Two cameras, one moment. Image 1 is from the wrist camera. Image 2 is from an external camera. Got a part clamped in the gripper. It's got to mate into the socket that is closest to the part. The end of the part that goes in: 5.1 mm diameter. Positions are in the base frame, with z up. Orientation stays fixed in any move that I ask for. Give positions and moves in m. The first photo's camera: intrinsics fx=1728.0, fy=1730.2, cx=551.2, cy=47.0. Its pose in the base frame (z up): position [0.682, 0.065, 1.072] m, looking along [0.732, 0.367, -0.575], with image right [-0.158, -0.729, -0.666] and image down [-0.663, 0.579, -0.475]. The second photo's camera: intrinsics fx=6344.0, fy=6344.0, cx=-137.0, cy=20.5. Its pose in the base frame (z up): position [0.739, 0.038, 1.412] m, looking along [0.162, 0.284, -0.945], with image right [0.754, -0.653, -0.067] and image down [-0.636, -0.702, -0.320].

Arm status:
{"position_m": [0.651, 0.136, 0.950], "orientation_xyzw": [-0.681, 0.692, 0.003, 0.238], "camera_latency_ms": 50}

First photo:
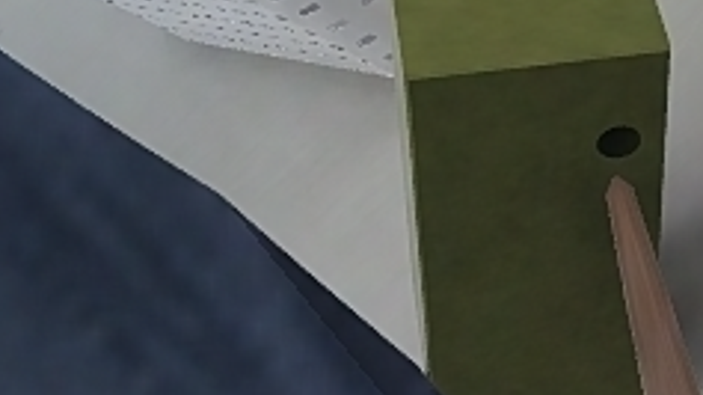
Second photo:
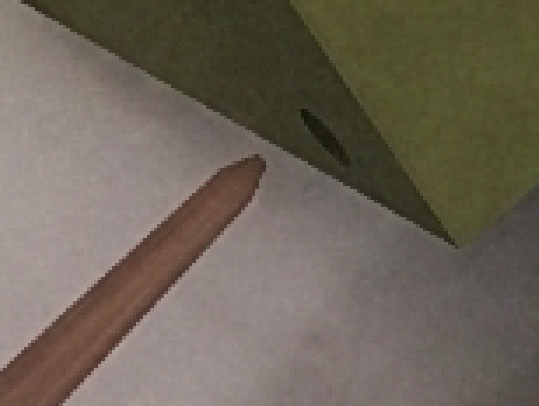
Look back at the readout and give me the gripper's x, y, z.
[0.651, 0.136, 0.950]
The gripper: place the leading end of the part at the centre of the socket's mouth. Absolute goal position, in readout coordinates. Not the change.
[0.656, 0.134, 0.951]
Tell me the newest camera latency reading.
50 ms
